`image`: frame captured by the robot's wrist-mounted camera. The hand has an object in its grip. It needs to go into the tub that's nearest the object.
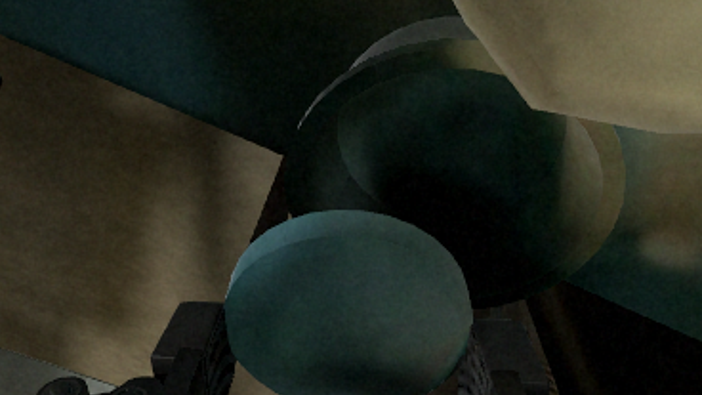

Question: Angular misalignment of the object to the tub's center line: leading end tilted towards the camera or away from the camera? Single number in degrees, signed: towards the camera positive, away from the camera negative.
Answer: -5

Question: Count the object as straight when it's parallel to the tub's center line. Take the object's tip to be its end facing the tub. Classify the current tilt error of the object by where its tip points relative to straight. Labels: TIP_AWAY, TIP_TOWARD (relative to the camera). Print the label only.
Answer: TIP_AWAY

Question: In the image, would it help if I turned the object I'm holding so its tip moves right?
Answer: Yes

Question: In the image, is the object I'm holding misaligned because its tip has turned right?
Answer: No
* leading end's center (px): [345, 299]
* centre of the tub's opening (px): [440, 202]
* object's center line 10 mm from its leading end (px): [344, 338]
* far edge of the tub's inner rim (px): [421, 298]
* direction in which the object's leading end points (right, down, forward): [0.11, -0.62, 0.78]
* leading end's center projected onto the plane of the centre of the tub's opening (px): [368, 194]
